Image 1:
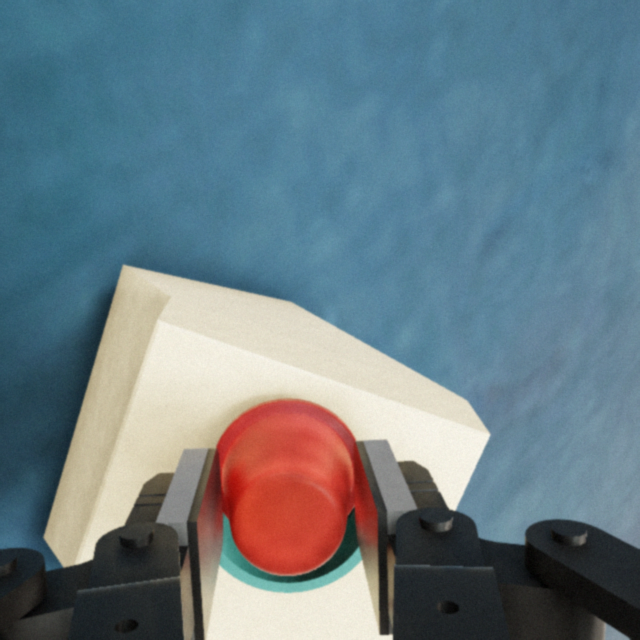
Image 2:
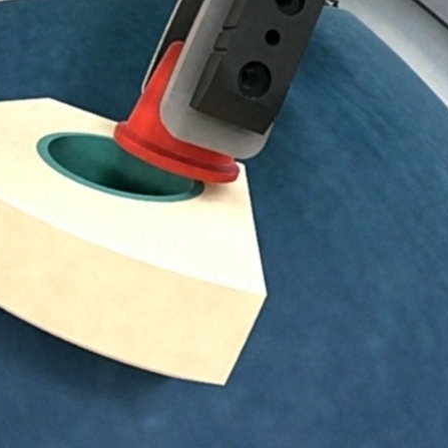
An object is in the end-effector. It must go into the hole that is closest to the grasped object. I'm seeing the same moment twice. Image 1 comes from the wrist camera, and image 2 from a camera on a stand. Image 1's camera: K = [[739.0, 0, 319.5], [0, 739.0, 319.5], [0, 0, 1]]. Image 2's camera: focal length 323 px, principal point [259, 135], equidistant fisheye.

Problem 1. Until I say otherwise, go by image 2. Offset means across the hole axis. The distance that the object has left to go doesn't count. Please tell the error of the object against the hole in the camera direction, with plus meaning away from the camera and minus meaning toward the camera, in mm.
+2.8 mm
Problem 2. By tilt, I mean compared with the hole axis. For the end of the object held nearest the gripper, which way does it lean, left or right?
right
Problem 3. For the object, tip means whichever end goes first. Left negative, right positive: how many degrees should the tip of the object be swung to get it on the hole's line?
3°
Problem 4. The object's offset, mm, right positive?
12.7 mm
